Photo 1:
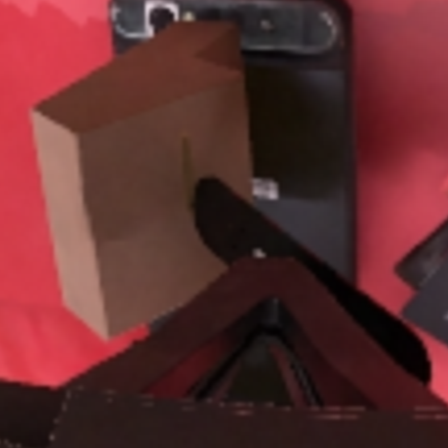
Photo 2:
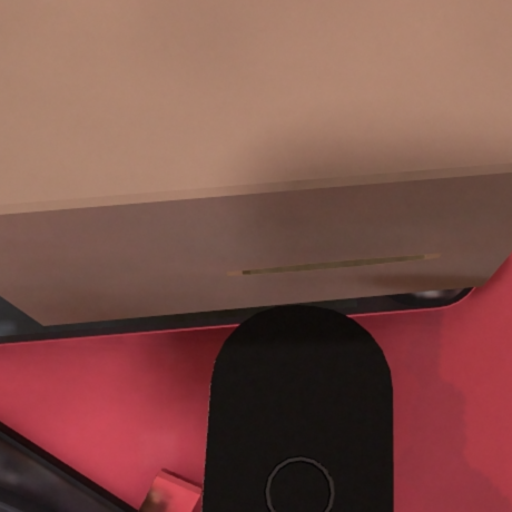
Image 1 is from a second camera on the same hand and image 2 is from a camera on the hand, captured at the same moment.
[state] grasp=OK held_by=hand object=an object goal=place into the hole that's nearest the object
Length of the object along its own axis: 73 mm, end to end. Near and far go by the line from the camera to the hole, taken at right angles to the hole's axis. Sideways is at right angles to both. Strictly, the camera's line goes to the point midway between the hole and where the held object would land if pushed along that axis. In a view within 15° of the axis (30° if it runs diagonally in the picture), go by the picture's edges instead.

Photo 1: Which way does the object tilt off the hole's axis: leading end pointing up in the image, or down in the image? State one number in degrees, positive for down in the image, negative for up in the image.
-9

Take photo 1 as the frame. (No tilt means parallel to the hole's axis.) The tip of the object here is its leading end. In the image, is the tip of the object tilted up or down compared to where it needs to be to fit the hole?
up

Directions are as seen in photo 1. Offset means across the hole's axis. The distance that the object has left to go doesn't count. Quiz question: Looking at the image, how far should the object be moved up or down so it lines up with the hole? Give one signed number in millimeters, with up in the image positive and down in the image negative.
+3.9 mm

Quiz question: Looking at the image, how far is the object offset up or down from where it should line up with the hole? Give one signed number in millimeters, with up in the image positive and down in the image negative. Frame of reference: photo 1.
-3.9 mm
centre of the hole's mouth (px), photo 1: (188, 175)
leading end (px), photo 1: (194, 197)
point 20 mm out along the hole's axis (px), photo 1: (245, 203)
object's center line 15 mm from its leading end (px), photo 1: (232, 230)
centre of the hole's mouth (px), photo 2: (334, 264)
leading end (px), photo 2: (305, 306)
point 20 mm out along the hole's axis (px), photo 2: (354, 466)
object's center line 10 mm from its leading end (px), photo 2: (301, 408)
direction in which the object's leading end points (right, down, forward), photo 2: [0.02, -0.92, 0.40]
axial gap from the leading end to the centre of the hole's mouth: 4.4 mm
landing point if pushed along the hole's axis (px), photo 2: (301, 263)
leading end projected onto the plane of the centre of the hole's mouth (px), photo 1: (182, 191)

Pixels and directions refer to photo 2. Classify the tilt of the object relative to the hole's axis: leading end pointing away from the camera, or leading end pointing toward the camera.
away
